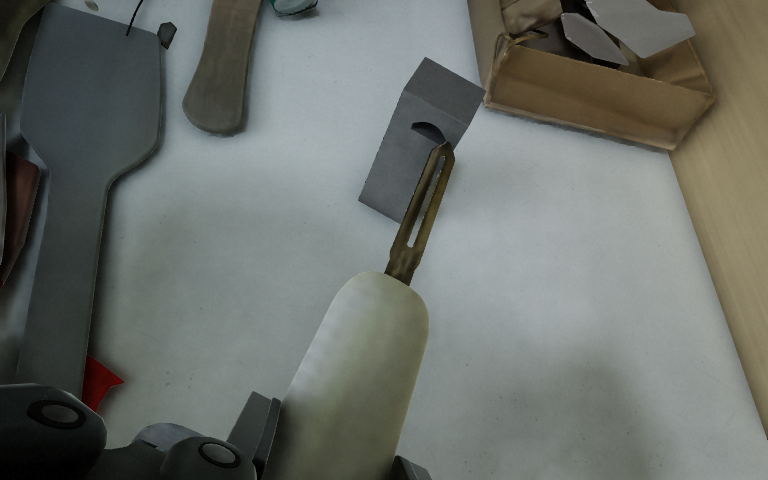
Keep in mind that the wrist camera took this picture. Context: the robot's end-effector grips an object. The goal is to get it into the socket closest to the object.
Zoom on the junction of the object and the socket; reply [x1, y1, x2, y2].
[390, 90, 530, 230]
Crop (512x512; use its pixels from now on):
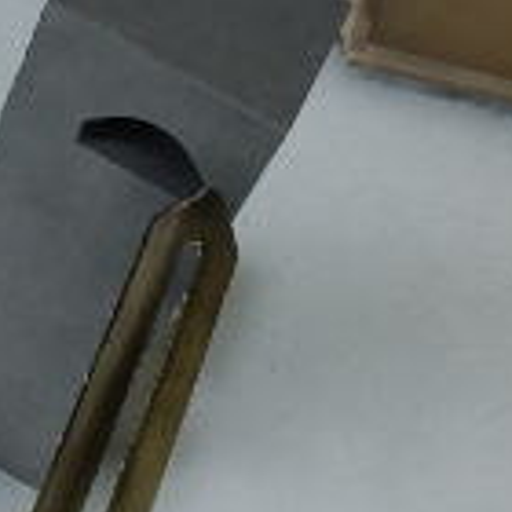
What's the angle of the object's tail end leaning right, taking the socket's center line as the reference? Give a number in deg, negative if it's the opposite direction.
4
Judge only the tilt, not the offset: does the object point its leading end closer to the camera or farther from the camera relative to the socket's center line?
farther
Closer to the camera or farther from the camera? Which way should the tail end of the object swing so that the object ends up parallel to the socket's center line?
farther
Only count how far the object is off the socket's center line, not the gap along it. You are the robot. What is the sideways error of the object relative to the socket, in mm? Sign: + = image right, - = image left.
+8.3 mm
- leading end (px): (215,190)
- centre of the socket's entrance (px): (145,150)
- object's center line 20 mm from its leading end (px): (164,317)
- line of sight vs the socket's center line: 43°
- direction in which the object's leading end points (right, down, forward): [0.33, -0.74, 0.59]
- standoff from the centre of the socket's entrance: 1.1 mm
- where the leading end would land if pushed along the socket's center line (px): (218,183)
